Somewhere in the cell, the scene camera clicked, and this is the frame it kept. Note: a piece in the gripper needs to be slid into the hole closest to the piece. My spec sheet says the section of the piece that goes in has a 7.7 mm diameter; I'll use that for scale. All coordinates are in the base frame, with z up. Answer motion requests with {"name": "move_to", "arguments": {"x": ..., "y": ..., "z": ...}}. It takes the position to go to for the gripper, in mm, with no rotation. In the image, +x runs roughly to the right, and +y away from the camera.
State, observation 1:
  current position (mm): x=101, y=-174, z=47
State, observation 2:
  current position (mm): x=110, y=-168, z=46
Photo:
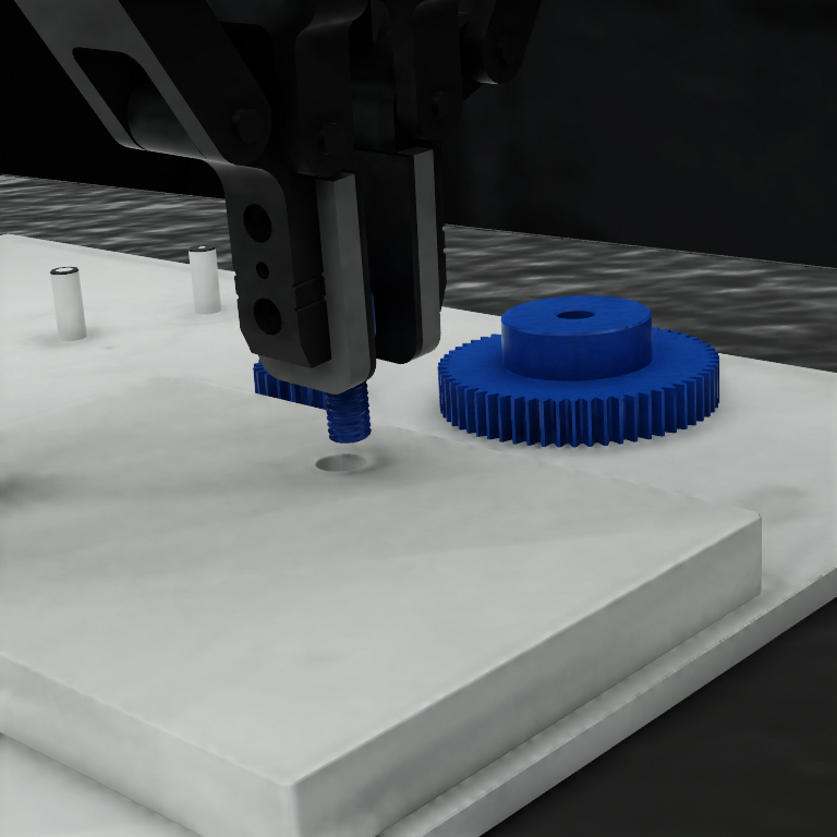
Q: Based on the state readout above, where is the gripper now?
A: x=110, y=-168, z=46
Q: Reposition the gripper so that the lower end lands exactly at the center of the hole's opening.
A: {"name": "move_to", "arguments": {"x": 108, "y": -170, "z": 42}}
